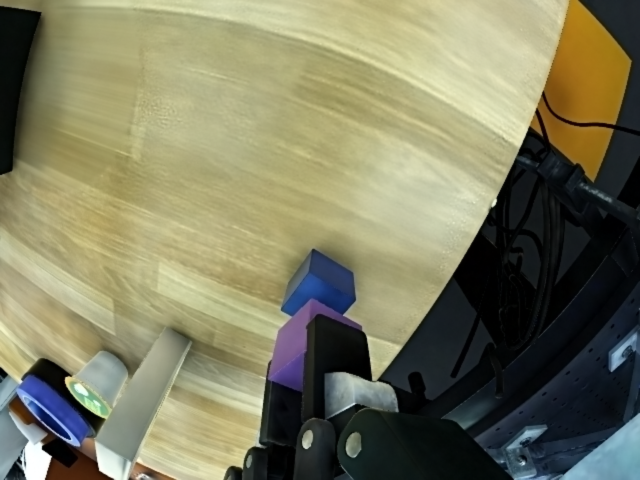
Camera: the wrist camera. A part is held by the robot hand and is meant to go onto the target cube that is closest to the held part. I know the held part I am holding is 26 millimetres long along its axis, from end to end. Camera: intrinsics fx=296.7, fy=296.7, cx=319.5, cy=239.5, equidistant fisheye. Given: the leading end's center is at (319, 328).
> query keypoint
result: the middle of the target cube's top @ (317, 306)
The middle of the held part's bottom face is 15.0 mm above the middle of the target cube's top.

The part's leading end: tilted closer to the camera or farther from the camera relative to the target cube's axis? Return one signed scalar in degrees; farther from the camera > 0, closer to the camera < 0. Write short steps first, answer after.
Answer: Leading end at (319, 328)
10 mm back along its center line: (317, 347)
If it were straight, that would be at (318, 344)
The difference has a component of 2.6 px farther from the camera
At about 1.81 px/mm, that's 2.6 / 1.81 = 1.4 mm
Its rear end leans asin(1.4 / 10) = 8° that way, so its leading end points closer to the camera
So: -8

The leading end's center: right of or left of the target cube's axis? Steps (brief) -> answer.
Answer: Leading end at (319, 328), target cube at (317, 306)
Gap along the axis ≈ 15.0 mm
Pushed straight on, it lands at (321, 307)
Its miss has a component of 3.5 px right
Scale that way ≈ 2.19 px/mm
Offset = 3.5 / 2.19 = 1.6 mm
So: Right

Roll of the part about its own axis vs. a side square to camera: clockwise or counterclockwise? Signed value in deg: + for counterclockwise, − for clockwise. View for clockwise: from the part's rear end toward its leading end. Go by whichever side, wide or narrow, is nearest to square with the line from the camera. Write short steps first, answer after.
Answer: Across its leading end, its midline runs from (293, 314) to (343, 340)
Square to the camera, that would run from (288, 325) to (349, 330)
So it's rolled about 33° clockwise
So: -33

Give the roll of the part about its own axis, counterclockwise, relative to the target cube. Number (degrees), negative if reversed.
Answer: -3
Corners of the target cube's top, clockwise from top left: (308, 271), (357, 300), (325, 335), (279, 310)
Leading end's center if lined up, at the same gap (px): (315, 326)
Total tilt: 8°
